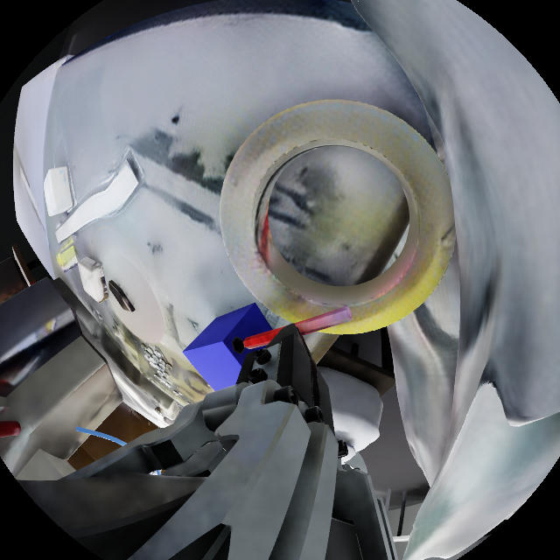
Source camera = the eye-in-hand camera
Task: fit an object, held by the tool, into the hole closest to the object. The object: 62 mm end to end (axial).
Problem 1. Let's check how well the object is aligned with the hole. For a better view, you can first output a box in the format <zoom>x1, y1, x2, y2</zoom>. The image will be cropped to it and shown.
<zoom>180, 290, 280, 390</zoom>
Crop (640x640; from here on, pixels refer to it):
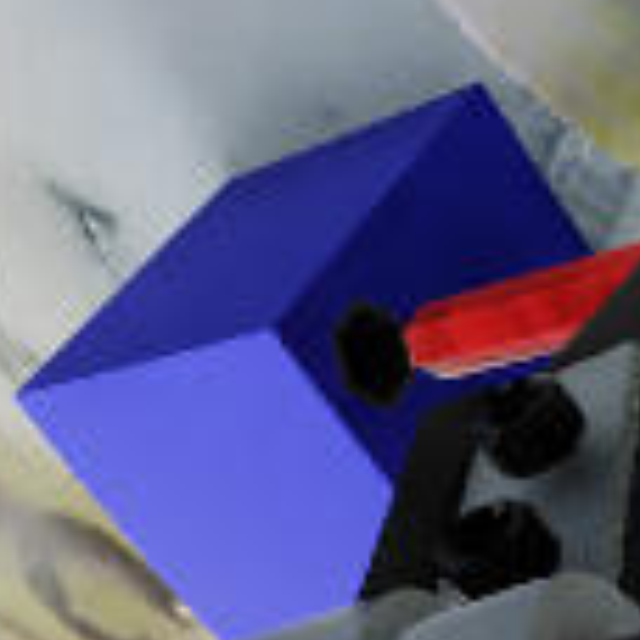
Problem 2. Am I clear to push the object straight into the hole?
Not yet. Shift the object 2 mm closer to the camera. Then slide it straight in.
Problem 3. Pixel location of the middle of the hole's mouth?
(374, 354)
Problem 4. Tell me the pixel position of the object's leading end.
(427, 343)
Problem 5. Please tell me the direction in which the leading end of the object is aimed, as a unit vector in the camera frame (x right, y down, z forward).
[-0.80, 0.35, 0.48]
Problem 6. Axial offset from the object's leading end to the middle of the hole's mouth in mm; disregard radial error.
5 mm
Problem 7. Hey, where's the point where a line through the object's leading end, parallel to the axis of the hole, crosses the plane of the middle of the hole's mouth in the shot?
(392, 352)
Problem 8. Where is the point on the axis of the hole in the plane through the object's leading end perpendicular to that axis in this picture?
(409, 345)
